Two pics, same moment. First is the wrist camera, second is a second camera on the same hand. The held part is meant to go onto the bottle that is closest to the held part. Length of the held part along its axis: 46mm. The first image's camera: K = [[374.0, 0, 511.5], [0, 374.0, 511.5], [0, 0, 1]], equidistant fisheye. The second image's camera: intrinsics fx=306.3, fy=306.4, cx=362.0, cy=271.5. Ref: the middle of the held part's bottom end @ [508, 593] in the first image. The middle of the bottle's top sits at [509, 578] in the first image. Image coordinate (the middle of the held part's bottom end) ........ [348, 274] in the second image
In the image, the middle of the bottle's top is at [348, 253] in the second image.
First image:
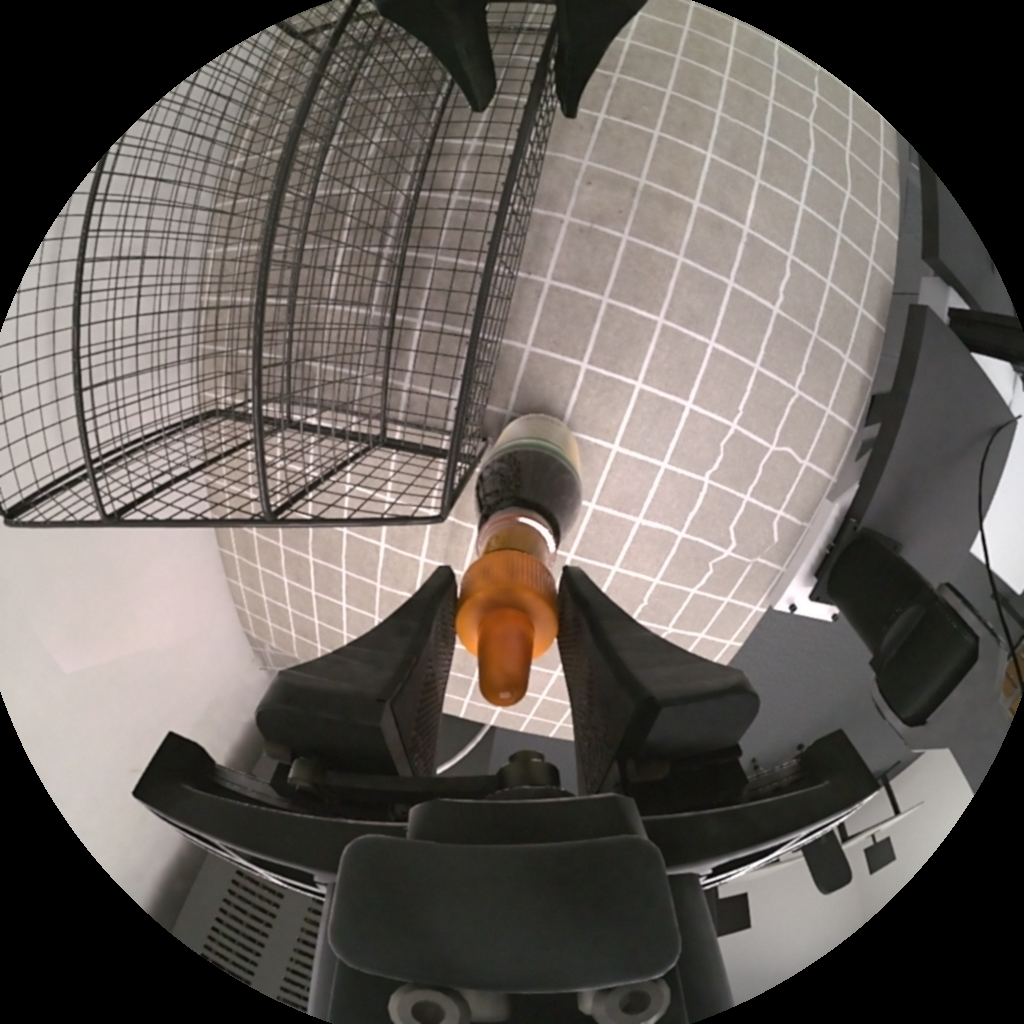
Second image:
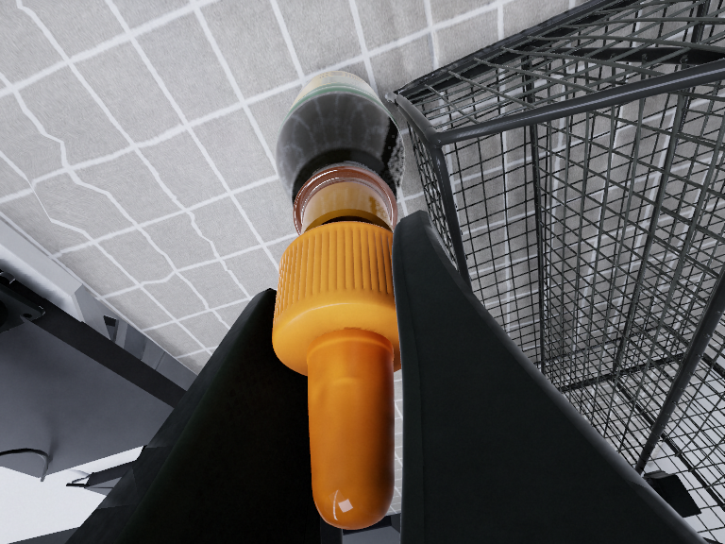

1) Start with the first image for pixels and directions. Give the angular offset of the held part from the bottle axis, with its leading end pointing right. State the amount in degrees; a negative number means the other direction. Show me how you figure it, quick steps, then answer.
Leading end at [508, 593]
30 mm back along its center line: [504, 654]
If it were straight, that would be at [493, 661]
The difference has a component of 9.0 px right
At about 3.82 px/mm, that's 9.0 / 3.82 = 2.4 mm
Its tail end leans asin(2.4 / 30) = 5° that way, so its leading end points left
Final answer: -5
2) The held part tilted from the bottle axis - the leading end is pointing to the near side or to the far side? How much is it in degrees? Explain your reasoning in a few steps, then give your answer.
If it were straight, the held part would be seen about 39° from end-on
It's seen about 33° from end-on
Its tail end leans 39 - 33 = 6° to the near side, so its leading end points to the far side
Final answer: 6° to the far side
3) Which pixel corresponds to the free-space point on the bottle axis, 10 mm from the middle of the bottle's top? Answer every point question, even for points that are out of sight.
[505, 596]
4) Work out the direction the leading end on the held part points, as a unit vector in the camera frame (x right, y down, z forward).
[0.02, -0.34, 0.94]
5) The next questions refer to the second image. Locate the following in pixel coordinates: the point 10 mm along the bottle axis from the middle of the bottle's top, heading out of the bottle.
[350, 277]
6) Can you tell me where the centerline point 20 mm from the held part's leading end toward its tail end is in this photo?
[350, 350]
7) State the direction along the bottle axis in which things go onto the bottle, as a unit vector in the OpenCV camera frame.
[-0.08, -0.61, 0.79]
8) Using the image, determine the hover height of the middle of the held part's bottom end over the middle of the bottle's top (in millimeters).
8.2
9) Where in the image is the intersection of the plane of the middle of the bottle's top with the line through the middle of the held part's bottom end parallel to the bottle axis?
[347, 254]
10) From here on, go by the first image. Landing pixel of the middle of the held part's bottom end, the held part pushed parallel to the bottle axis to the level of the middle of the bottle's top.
[511, 578]
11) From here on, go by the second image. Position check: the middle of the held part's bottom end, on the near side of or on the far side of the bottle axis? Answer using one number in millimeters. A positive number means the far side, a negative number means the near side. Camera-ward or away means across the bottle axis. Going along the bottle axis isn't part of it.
0.4
